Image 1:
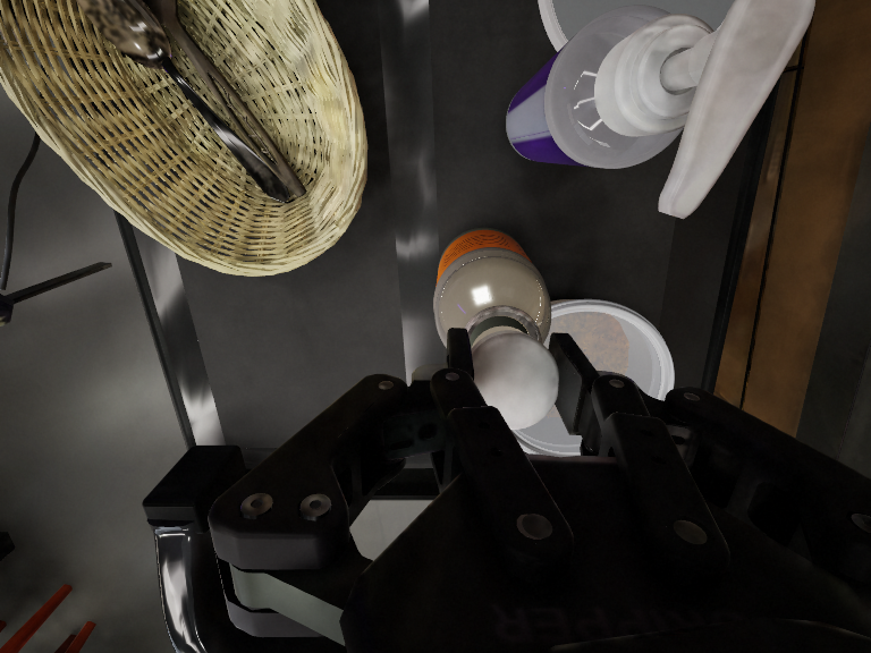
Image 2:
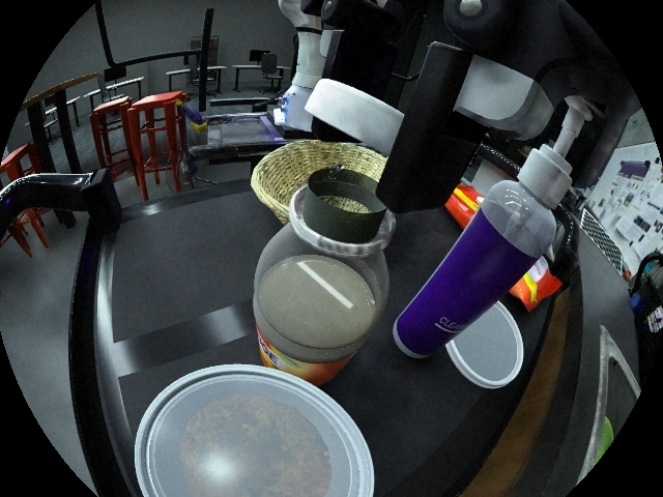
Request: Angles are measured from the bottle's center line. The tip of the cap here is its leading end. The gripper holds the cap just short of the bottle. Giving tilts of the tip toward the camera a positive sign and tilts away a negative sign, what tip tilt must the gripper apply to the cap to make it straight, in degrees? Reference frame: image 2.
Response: -10°
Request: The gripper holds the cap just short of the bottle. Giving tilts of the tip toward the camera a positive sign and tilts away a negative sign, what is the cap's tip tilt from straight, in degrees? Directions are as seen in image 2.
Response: +10°
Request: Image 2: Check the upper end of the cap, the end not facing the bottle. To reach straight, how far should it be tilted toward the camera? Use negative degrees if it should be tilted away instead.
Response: 10°
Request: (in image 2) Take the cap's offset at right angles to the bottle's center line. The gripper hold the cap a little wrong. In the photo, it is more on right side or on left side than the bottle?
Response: Left side
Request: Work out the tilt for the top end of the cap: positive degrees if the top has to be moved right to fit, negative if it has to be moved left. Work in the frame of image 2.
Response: -12°
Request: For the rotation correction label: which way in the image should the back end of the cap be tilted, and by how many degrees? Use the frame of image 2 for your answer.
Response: Left, 12°
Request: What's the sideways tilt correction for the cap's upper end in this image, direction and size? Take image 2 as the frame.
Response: Left, 12°
